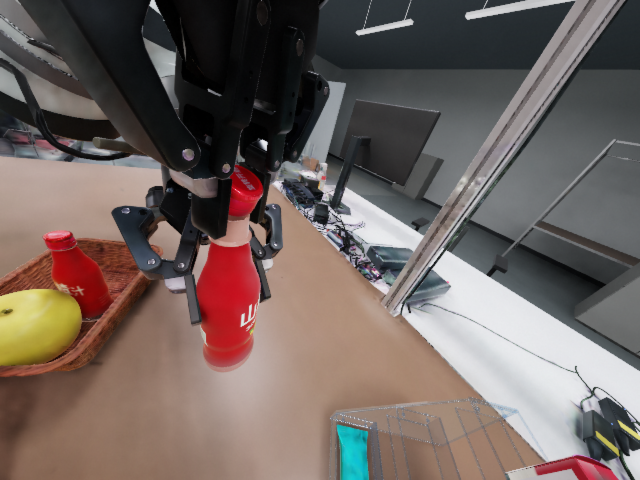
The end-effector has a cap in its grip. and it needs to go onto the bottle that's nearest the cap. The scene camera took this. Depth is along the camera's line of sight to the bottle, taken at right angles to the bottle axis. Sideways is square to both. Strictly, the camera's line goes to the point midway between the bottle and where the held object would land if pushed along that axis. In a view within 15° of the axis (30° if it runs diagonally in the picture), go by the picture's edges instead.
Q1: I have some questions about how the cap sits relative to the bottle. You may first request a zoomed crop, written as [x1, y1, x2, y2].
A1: [190, 130, 290, 230]
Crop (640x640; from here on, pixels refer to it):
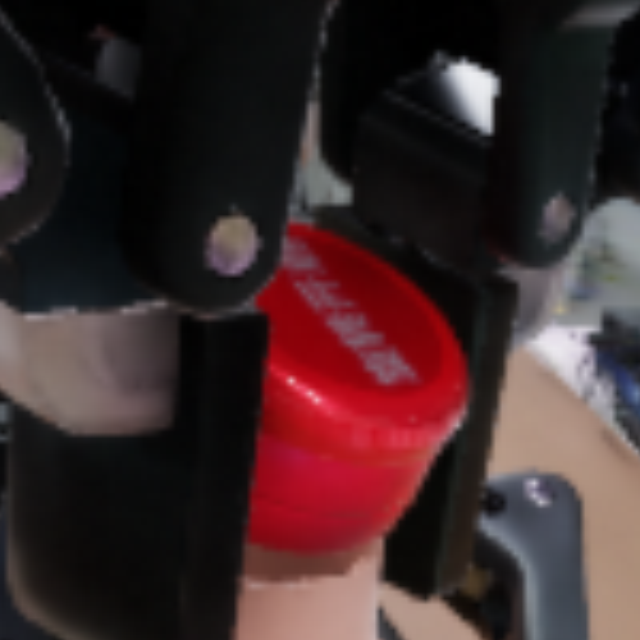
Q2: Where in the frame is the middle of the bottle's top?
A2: [264, 528]
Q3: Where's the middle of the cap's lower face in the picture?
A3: [268, 449]
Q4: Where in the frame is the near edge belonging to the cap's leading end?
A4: [249, 546]
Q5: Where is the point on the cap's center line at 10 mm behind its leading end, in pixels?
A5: [304, 381]
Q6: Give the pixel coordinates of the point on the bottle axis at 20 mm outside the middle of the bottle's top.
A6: [269, 345]
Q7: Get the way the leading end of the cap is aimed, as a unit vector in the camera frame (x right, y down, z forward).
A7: [-0.62, 0.55, 0.57]
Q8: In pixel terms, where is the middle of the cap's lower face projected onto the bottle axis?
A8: [266, 449]
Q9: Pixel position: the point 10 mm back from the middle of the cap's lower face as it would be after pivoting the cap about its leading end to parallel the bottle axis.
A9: [271, 355]
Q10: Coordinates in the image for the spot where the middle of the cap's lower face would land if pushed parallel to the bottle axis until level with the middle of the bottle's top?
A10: [266, 528]
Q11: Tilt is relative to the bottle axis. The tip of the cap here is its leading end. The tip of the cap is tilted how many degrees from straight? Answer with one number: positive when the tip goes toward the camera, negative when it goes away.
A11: -20°
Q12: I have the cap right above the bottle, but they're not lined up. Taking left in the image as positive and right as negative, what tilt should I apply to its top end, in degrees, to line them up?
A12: 18°
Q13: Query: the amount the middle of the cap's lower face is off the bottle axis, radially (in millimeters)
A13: 0 mm
